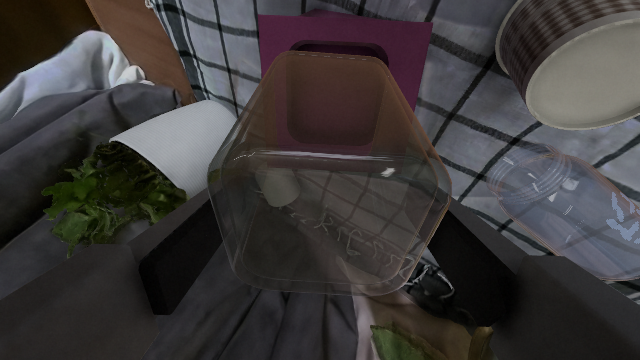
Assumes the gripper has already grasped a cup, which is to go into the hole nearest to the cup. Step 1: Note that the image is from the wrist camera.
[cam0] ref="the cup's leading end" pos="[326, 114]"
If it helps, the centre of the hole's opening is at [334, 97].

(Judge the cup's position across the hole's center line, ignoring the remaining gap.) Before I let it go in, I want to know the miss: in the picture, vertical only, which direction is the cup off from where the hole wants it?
Down
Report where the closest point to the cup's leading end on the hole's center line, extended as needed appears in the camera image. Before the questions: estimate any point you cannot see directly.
[336, 104]
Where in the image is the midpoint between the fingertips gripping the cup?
[324, 194]
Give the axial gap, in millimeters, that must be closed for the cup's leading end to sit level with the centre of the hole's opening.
Unclear when looking along the axis: roughly 28 to 46 mm. A look from the side would settle it.
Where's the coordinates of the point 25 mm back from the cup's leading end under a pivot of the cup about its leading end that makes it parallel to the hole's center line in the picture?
[326, 123]
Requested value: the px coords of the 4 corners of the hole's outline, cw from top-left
[285, 38], [392, 43], [376, 146], [287, 142]
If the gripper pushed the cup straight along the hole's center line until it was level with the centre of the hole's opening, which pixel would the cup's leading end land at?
[326, 106]
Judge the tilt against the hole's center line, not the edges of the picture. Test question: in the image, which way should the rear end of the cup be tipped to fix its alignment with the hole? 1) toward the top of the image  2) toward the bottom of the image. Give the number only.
1
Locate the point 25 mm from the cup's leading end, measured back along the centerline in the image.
[326, 133]
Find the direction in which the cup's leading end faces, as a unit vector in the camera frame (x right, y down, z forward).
[0.03, -0.61, 0.79]
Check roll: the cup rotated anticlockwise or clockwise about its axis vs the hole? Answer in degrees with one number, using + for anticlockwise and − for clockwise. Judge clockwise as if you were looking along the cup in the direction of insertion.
-1.4
